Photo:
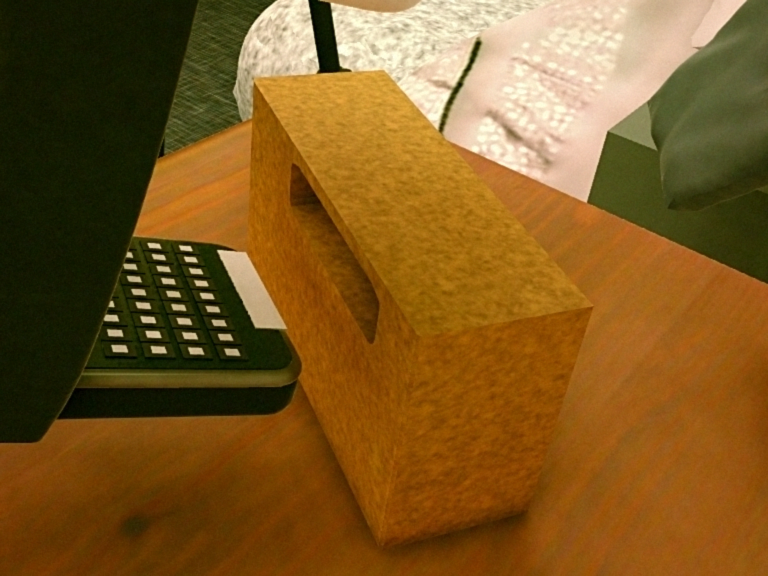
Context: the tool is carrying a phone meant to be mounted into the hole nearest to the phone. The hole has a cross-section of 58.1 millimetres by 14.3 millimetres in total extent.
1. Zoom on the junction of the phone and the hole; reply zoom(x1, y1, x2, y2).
zoom(0, 80, 470, 550)
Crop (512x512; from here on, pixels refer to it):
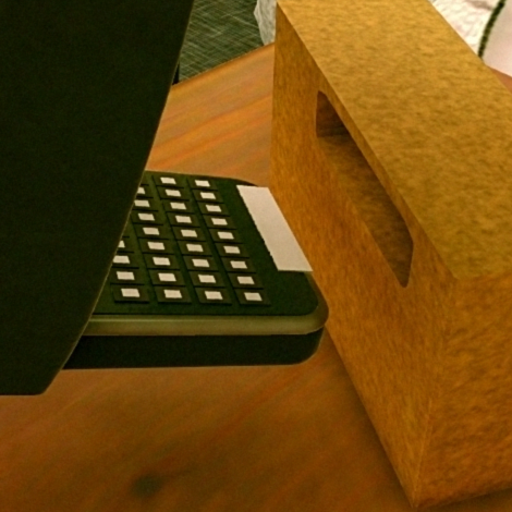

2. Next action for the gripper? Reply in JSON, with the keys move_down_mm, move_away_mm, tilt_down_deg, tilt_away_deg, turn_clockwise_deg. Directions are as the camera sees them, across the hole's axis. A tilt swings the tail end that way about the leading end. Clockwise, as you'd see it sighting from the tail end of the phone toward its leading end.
{"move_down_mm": -14.8, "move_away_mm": -1.8, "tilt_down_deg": 10, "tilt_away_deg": 7, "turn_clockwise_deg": 5}

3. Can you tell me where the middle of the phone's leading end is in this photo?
[293, 262]

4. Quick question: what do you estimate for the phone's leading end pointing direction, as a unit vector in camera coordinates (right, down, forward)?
[0.88, 0.04, 0.48]

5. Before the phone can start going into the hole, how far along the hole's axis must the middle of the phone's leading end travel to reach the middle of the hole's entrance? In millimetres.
16 mm

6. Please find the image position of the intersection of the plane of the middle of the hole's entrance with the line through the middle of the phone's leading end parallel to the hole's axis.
[366, 250]
